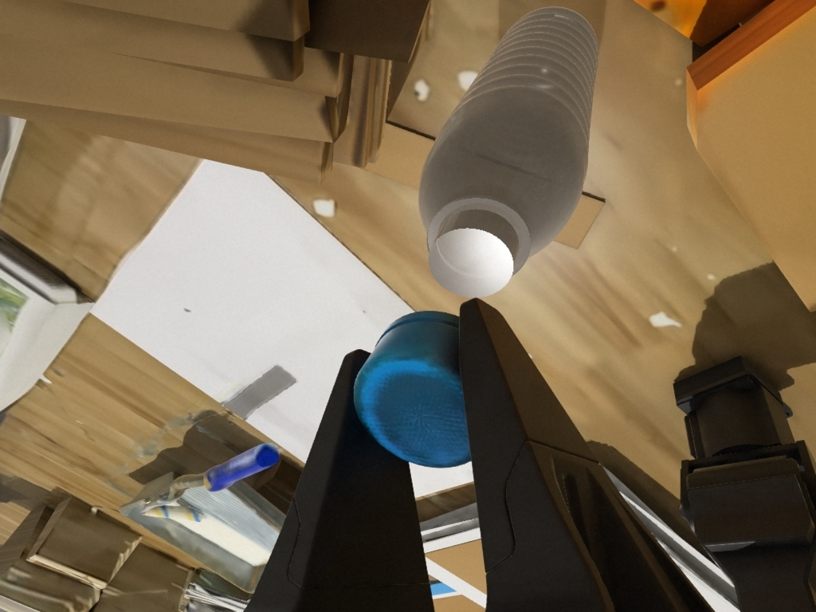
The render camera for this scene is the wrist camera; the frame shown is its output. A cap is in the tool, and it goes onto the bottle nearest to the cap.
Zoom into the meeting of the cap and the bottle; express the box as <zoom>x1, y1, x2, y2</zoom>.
<zoom>210, 120, 600, 510</zoom>
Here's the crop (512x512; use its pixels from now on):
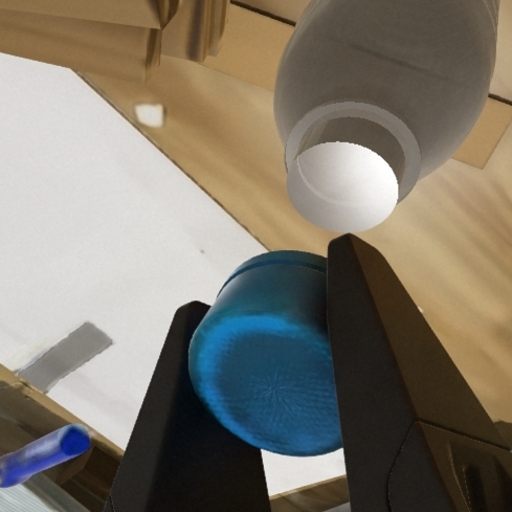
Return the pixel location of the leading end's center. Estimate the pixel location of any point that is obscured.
(303, 328)
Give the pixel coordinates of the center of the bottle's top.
(341, 189)
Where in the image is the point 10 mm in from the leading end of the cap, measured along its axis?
(286, 364)
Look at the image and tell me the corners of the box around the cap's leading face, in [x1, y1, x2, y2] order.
[219, 249, 393, 397]
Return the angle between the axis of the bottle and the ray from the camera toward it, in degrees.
37
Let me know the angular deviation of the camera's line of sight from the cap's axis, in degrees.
41
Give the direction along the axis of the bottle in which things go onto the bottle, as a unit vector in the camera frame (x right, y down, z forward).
[0.24, -0.65, 0.72]
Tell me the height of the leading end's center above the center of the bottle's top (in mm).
47.5
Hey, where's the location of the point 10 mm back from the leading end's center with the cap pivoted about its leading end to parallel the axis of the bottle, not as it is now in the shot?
(291, 372)
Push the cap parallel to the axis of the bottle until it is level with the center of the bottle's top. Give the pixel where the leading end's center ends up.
(343, 174)
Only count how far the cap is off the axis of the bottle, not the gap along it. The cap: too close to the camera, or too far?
Too close
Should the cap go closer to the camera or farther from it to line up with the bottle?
Farther
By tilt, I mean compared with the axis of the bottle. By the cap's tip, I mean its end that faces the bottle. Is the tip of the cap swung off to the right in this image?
Yes.
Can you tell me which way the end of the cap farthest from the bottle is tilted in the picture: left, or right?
Left
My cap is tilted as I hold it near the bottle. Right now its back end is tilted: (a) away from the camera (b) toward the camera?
b
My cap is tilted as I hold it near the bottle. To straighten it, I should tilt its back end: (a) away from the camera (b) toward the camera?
a
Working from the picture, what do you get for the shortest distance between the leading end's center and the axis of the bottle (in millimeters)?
4.5
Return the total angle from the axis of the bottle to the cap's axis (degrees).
11
